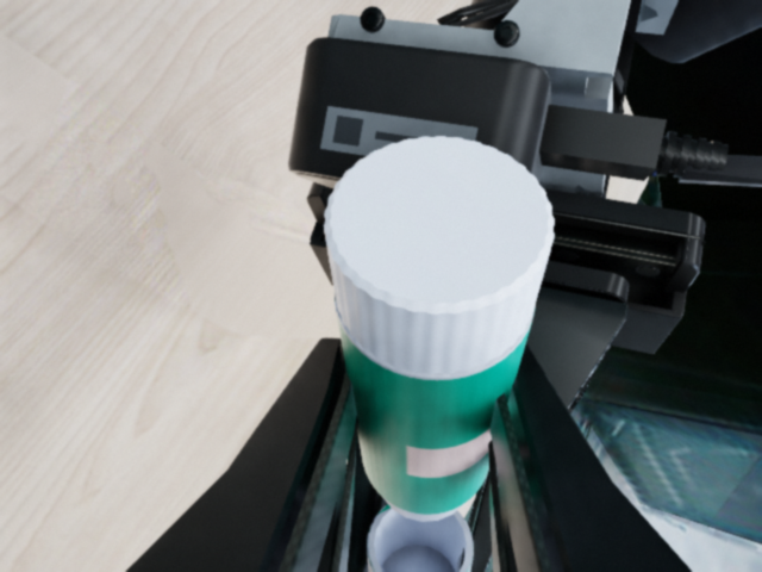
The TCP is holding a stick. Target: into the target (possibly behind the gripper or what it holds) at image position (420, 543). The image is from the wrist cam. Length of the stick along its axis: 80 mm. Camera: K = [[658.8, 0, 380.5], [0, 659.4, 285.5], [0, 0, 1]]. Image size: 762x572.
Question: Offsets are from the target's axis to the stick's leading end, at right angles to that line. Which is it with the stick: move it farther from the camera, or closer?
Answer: Move it closer to the camera, 2.8 mm.
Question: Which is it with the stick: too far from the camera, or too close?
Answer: Too far from the camera, 2.8 mm.
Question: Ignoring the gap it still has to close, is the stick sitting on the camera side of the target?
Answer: No
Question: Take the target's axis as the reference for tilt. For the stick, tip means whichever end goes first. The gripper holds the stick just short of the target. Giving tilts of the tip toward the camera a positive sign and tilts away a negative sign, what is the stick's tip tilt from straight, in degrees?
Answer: -9°
